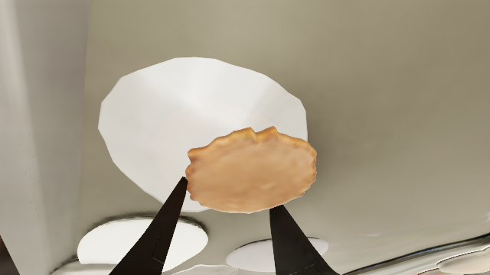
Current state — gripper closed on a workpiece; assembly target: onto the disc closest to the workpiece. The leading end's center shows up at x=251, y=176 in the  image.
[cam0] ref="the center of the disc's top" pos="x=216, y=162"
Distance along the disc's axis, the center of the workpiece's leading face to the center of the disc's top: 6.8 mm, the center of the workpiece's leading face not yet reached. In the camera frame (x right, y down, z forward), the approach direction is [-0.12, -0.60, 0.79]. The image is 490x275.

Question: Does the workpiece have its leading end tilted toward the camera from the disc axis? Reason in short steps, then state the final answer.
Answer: If it were straight, the workpiece would be seen about 52° from end-on
It's seen about 57° from end-on
Its rear end leans 57 - 52 = 5° away from the camera, so its leading end points toward the camera
So: yes
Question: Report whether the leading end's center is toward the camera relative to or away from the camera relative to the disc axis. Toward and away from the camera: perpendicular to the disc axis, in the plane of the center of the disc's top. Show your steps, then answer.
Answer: Leading end at x=251, y=176, disc at x=216, y=162
Gap along the axis ≈ 6.8 mm
Pushed straight on, it lands at x=249, y=169
Its miss has a component of 9.7 px away from the camera
Scale that way ≈ 0.93 px/mm
Offset = 9.7 / 0.93 = 10.4 mm
So: away
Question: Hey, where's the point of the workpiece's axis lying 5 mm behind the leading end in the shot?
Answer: x=251, y=182
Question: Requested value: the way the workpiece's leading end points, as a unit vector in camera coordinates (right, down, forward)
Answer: [-0.09, -0.66, 0.74]
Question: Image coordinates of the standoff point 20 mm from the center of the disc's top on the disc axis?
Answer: x=215, y=187
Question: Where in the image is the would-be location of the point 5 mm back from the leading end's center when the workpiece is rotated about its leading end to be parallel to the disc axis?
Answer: x=252, y=182
